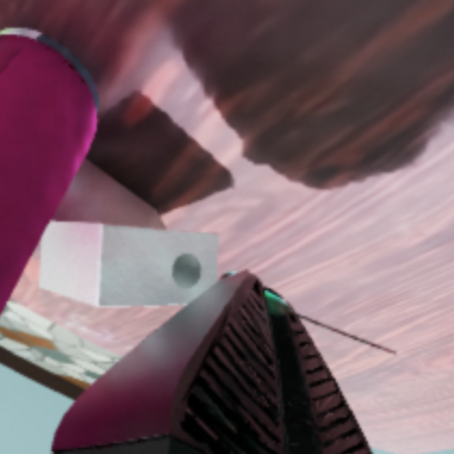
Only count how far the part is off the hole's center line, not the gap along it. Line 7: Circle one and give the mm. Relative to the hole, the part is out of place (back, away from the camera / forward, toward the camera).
Back, away from the camera, 5 mm
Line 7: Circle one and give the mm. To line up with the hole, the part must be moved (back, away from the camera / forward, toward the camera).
Forward, toward the camera, 5 mm
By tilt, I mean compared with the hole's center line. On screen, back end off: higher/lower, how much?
Lower, 11°
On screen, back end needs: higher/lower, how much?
Higher, 11°
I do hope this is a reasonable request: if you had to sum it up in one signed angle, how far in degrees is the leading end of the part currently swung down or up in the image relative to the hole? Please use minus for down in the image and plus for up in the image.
+11°
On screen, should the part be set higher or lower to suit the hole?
higher
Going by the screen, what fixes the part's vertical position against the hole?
Bring it higher
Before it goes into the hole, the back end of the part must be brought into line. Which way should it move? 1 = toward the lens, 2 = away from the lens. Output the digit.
2
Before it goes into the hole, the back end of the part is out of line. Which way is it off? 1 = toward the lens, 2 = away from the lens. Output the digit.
1
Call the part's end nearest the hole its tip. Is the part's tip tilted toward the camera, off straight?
No.
